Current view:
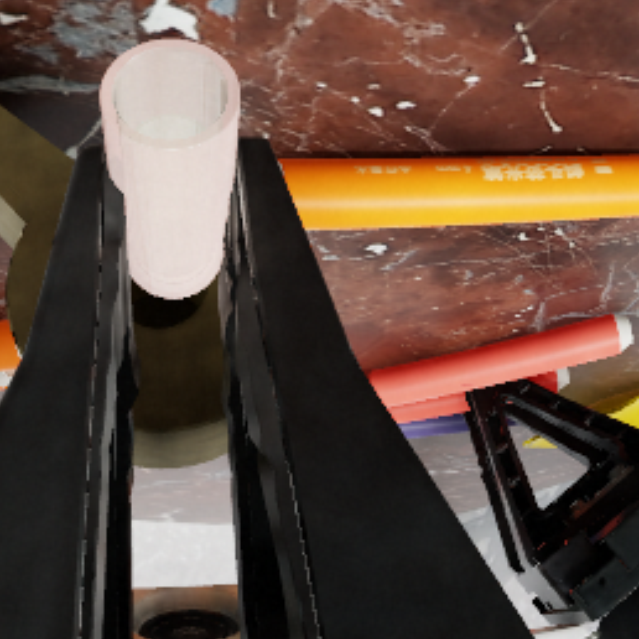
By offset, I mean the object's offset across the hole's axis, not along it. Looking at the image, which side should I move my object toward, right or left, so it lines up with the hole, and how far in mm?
Left, 2.4 mm

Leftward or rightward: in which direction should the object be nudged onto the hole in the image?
Leftward

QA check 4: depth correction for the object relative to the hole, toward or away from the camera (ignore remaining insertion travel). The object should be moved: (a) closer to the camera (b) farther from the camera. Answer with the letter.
b
